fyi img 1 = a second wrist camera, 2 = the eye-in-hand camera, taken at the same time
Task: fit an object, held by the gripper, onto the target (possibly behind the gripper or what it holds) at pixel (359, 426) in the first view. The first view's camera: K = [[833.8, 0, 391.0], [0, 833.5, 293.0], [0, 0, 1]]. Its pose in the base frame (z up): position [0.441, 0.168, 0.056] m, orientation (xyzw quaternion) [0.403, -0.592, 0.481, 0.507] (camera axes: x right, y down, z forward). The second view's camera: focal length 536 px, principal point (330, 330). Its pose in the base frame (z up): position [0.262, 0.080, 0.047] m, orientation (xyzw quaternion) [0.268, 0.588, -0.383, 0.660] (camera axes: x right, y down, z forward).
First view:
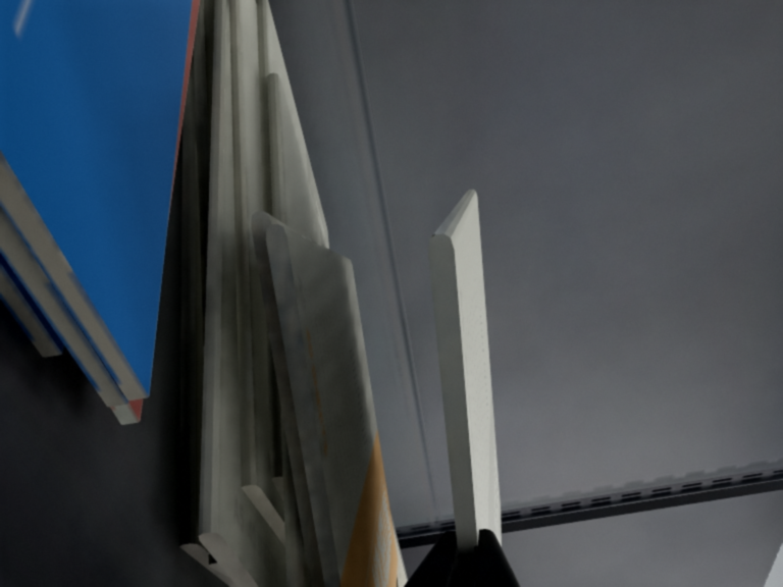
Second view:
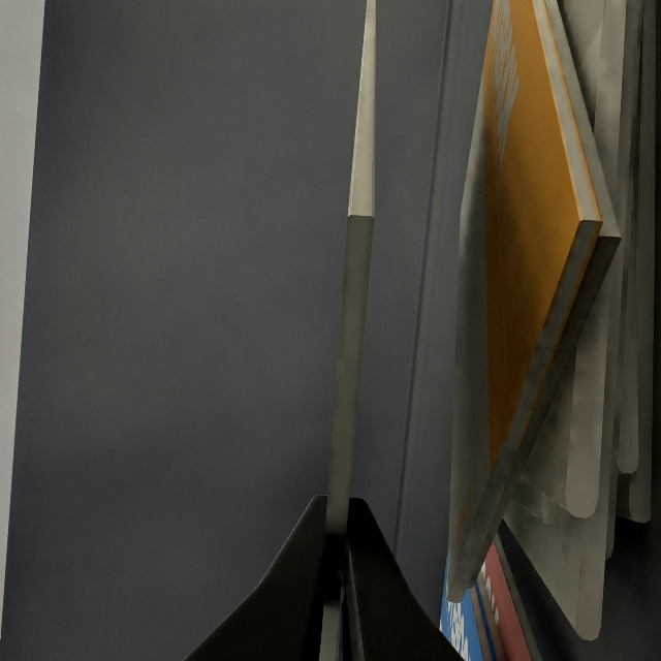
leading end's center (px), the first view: (475, 431)
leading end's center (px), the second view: (357, 269)
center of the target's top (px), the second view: (475, 238)
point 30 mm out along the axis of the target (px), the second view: (387, 232)
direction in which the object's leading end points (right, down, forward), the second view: [1.00, 0.06, -0.03]
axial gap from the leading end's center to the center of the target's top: 36.7 mm
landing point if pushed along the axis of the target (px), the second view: (476, 278)
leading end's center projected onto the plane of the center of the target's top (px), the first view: (355, 450)
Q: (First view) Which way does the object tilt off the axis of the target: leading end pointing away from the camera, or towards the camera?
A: away
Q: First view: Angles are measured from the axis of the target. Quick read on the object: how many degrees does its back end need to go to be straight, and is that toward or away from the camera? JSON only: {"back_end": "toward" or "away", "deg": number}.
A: {"back_end": "away", "deg": 6}
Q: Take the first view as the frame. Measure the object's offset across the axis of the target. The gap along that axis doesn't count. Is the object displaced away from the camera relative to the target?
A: No
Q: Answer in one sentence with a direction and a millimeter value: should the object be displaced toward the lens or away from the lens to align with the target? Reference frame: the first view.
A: It should be displaced 24.1 mm away from the lens.
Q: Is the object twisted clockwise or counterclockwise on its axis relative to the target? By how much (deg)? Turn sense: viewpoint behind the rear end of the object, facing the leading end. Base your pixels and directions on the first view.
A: counterclockwise, 8°
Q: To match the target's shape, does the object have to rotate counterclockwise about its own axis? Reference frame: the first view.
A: no
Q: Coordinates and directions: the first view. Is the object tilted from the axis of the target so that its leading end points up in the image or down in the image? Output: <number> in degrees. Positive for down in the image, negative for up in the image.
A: -5
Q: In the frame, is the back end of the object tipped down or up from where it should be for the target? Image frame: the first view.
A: down
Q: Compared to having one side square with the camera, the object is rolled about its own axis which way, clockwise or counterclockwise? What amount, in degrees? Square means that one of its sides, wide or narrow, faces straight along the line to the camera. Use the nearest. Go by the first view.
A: counterclockwise, 19°
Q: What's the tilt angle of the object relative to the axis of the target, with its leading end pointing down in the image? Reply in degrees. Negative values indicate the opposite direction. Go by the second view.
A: -1
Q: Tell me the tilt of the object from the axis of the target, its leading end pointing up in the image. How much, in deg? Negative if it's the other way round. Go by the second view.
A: 1
